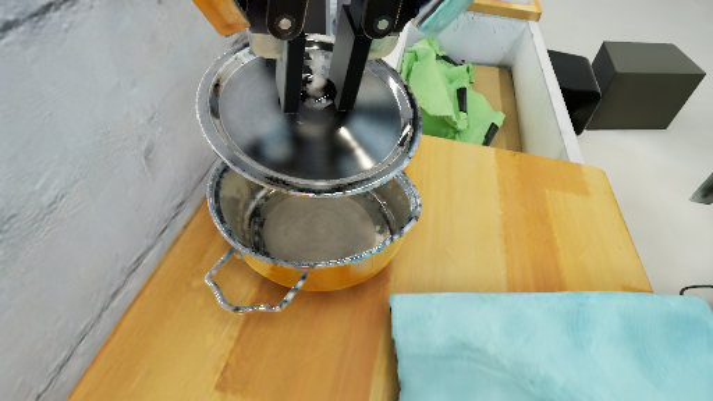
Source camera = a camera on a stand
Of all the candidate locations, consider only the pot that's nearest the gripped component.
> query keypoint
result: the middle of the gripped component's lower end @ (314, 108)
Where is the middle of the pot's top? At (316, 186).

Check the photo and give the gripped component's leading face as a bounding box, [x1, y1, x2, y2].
[214, 47, 405, 186]

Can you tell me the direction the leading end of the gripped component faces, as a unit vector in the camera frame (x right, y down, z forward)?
[-0.18, 0.54, 0.82]

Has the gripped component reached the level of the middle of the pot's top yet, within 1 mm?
no

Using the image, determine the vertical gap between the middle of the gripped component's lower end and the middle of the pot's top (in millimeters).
36.8

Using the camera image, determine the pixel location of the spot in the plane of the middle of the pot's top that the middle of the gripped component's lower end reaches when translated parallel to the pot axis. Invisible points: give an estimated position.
(312, 171)

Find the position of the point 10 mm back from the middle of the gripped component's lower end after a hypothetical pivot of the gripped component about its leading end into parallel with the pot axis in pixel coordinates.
(314, 88)

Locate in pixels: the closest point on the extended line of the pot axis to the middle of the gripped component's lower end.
(318, 122)

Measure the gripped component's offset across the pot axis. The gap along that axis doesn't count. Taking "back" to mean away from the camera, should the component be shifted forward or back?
forward

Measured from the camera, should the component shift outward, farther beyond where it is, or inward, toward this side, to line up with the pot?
Inward

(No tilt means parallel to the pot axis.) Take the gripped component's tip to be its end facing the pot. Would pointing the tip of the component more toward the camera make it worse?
No

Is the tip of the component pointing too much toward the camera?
No

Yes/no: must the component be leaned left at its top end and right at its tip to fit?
yes

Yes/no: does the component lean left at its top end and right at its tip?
no

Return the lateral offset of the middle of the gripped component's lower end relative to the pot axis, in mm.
11.7
